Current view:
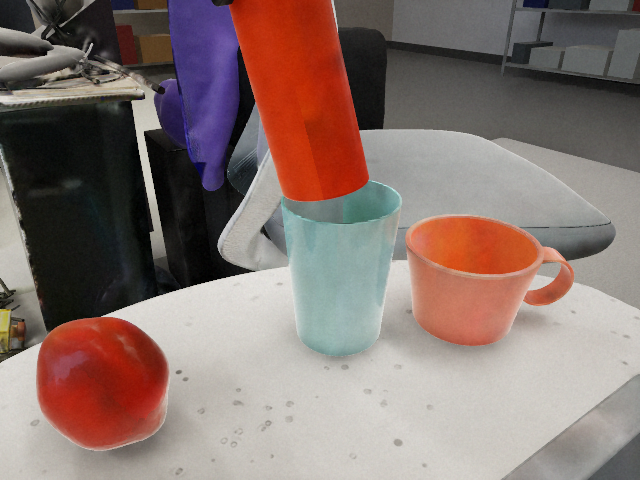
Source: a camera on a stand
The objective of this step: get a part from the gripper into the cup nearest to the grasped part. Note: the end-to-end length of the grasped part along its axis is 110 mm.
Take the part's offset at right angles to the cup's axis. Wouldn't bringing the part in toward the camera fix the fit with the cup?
No

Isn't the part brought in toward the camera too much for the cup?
Yes

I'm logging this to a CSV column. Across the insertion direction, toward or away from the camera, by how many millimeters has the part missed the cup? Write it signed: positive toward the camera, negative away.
3.4

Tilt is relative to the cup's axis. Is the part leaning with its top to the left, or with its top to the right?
Top to the left

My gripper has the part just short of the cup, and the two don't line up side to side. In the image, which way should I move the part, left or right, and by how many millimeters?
Right, 6.2 mm

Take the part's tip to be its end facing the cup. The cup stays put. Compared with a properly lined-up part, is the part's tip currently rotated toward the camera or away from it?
The tip is rotated 4° toward the camera.

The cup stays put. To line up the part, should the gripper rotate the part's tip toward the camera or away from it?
Rotate the tip 4° away from the camera.

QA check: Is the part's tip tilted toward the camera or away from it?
The tip is tilted 4° toward the camera.
